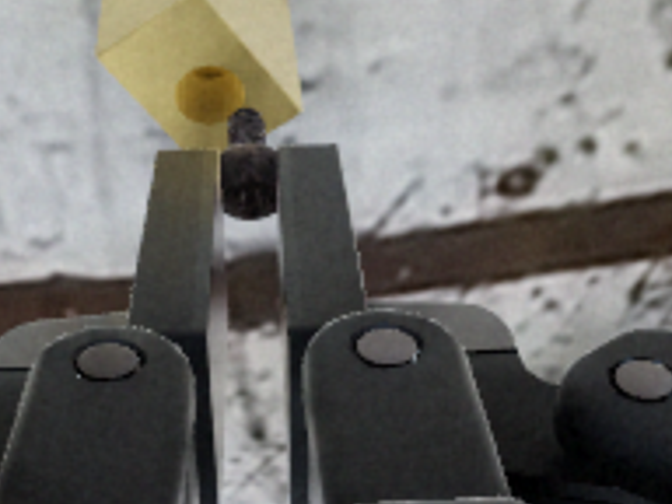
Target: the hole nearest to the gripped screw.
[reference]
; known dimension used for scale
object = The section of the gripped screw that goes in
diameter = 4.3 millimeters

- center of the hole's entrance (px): (209, 95)
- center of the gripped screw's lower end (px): (244, 111)
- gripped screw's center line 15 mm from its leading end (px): (248, 183)
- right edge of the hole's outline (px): (245, 94)
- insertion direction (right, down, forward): [-0.02, -0.58, 0.82]
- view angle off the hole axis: 33°
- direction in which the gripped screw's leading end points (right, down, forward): [-0.02, -0.53, 0.85]
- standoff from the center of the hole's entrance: 1.4 mm
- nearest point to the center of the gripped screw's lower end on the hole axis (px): (209, 102)
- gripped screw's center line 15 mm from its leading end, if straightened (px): (249, 189)
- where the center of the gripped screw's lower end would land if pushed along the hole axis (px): (243, 104)
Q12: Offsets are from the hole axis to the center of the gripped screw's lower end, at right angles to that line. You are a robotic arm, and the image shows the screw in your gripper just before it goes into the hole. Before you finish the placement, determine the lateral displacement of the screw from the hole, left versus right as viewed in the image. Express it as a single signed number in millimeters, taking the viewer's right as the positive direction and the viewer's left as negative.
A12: +4.0 mm
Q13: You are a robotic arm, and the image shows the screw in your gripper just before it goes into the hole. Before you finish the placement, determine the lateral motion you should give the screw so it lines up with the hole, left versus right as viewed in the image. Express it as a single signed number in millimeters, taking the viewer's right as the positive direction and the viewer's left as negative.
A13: -4.0 mm
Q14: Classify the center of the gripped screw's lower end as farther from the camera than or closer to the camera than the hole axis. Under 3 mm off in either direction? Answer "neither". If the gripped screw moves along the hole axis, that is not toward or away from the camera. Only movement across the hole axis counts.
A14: neither
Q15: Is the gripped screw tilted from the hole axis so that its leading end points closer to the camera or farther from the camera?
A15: farther
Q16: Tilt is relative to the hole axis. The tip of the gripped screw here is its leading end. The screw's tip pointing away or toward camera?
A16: away
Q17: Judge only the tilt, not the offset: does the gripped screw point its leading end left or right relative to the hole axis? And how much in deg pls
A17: 0°
